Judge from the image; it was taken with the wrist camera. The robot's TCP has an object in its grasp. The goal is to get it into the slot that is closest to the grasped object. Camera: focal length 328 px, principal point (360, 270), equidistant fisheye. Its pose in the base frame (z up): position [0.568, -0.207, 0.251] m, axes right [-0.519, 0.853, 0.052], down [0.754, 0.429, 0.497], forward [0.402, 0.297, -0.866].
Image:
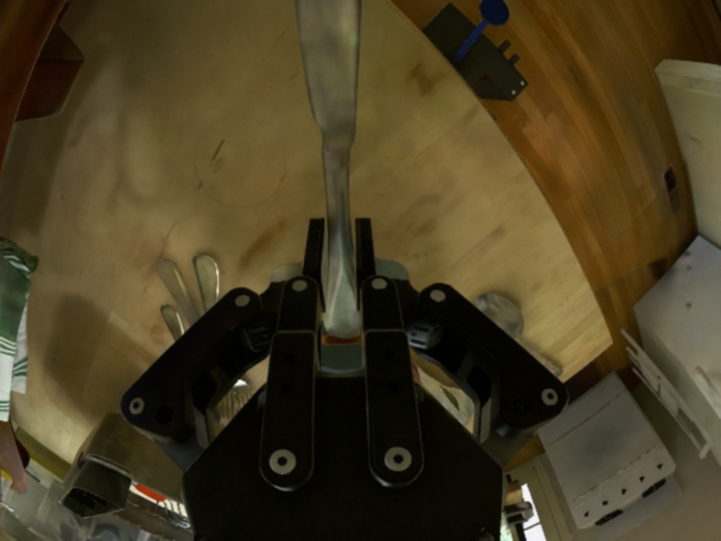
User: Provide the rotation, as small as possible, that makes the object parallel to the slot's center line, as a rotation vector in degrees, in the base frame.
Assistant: [6, -10, -1]
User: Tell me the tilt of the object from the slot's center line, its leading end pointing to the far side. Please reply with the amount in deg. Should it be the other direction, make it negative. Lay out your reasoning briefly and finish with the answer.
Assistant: Leading end at (346, 336)
50 mm back along its center line: (342, 276)
If it were straight, that would be at (343, 265)
The difference has a component of 9.9 px to the near side
At about 0.97 px/mm, that's 9.9 / 0.97 = 10.2 mm
Its back end leans asin(10.2 / 50) = 12° that way, so its leading end points to the far side
Answer: 12
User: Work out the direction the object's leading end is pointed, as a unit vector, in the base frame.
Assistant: [0.82, 0.53, -0.20]
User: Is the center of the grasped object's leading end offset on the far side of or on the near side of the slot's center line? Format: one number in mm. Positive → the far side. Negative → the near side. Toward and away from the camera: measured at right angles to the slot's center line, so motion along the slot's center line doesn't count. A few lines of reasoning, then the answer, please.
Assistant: Leading end at (346, 336), slot at (346, 339)
Gap along the axis ≈ 12.2 mm
Pushed straight in, it lands at (347, 351)
Its miss has a component of 12.0 px to the near side
Scale that way ≈ 1.04 px/mm
Offset = 12.0 / 1.04 = 11.5 mm
Answer: -11.5
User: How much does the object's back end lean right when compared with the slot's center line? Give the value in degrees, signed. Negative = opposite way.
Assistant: -1
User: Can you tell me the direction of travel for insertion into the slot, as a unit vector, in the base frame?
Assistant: [0.85, 0.53, 0.00]
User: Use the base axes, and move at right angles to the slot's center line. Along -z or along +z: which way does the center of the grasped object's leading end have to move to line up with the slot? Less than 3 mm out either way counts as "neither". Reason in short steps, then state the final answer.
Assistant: Move right ≈ -0.3 mm, along [-0.53, 0.85, -0.02]
Move to the far side ≈ 11.5 mm, along [0.01, -0.01, -1.00]
z: -0.3 × -0.02 + 11.5 × -1.0 = -11.5 mm
Answer: -z
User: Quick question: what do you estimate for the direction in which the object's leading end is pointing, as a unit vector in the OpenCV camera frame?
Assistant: [0.01, 0.75, 0.67]
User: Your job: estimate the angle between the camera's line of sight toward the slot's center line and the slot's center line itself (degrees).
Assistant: 48
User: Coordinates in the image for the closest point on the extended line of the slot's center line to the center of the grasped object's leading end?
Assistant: (345, 325)
